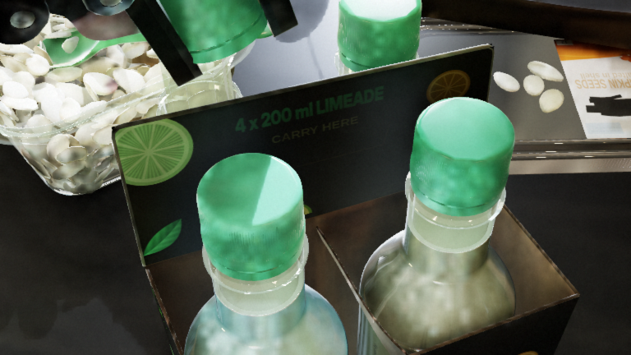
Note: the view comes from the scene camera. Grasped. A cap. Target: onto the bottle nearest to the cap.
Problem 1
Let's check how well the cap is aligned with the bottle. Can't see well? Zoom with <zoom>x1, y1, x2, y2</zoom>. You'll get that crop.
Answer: <zoom>100, 0, 310, 210</zoom>
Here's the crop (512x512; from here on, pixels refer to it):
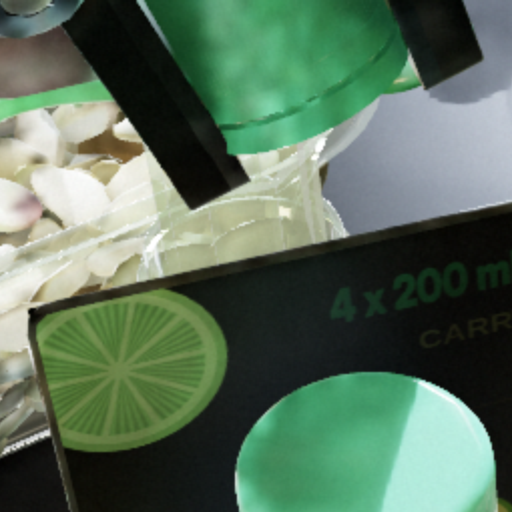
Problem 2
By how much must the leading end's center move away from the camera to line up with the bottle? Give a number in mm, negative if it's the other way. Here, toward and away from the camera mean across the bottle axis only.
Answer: 5.1
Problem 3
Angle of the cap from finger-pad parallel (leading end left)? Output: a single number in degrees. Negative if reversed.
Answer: 1
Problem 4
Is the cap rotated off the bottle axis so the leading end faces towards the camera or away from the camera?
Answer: Towards
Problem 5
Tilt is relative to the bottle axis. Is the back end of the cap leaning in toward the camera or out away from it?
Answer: away
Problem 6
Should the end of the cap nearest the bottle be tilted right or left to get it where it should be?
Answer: left
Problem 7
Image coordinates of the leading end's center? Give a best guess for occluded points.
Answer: [306, 91]
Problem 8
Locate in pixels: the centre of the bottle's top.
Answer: [228, 142]
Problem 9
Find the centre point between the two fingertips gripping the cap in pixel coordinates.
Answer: [302, 77]
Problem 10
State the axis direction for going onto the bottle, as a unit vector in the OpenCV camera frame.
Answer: [0.01, 0.68, 0.73]
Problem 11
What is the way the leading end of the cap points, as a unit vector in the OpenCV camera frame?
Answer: [0.36, 0.75, 0.56]
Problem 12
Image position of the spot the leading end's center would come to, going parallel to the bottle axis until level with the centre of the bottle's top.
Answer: [314, 161]
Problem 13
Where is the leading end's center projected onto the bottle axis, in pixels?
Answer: [217, 73]
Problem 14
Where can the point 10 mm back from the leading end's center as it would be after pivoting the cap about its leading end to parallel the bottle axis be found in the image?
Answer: [298, 14]
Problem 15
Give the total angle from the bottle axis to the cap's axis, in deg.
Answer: 23°
